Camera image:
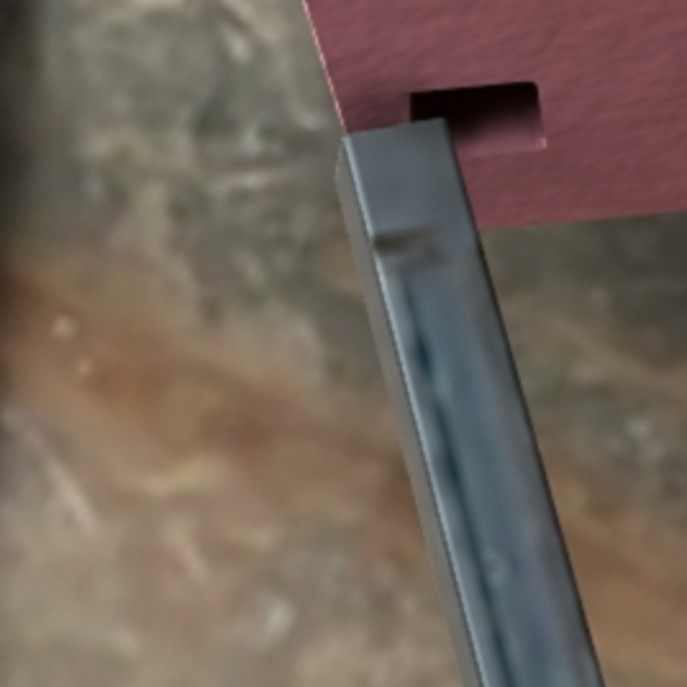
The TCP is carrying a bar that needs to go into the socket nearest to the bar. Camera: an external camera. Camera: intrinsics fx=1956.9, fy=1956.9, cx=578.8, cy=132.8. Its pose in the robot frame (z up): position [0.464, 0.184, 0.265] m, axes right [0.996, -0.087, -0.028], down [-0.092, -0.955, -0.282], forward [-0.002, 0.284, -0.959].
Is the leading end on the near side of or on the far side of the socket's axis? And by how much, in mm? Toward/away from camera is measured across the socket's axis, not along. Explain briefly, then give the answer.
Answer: Leading end at (389, 146), socket at (472, 122)
Gap along the axis ≈ 4.1 mm
Pushed straight in, it lands at (387, 112)
Its miss has a component of 14.1 px to the near side
Scale that way ≈ 4.85 px/mm
Offset = 14.1 / 4.85 = 2.9 mm
=> near side, 2.9 mm
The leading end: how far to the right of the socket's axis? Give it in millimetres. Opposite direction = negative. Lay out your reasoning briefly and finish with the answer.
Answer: Leading end at (389, 146), socket at (472, 122)
Gap along the axis ≈ 4.1 mm
Pushed straight in, it lands at (387, 112)
Its miss has a component of 84.4 px left
Scale that way ≈ 9.54 px/mm
Offset = 84.4 / 9.54 = 8.8 mm
=> -8.8
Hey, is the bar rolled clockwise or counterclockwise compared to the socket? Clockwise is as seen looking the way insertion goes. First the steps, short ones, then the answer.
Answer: Across its leading end, its midline runs from (336, 156) to (440, 137)
Matched to the socket, that would run from (337, 160) to (440, 132)
So it's rolled about 13° clockwise
=> clockwise
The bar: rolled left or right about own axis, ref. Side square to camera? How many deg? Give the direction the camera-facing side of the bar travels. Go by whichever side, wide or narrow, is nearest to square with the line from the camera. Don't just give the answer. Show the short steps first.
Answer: Across its leading end, its midline runs from (336, 156) to (440, 137)
Square to the camera, that would run from (337, 160) to (441, 132)
So it's rolled about 12° right
=> right, 12°
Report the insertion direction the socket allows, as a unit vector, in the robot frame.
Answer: [0.00, 0.97, -0.23]
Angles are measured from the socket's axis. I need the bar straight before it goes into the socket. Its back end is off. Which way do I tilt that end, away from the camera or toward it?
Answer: Toward the camera.
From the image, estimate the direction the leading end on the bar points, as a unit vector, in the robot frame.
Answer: [-0.19, 0.98, -0.10]
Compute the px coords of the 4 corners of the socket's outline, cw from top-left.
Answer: (395, 93), (536, 80), (546, 149), (413, 162)
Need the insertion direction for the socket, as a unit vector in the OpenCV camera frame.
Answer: [-0.08, -0.86, 0.50]
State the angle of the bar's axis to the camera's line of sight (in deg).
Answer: 67°
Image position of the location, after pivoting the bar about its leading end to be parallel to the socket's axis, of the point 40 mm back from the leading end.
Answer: (402, 519)
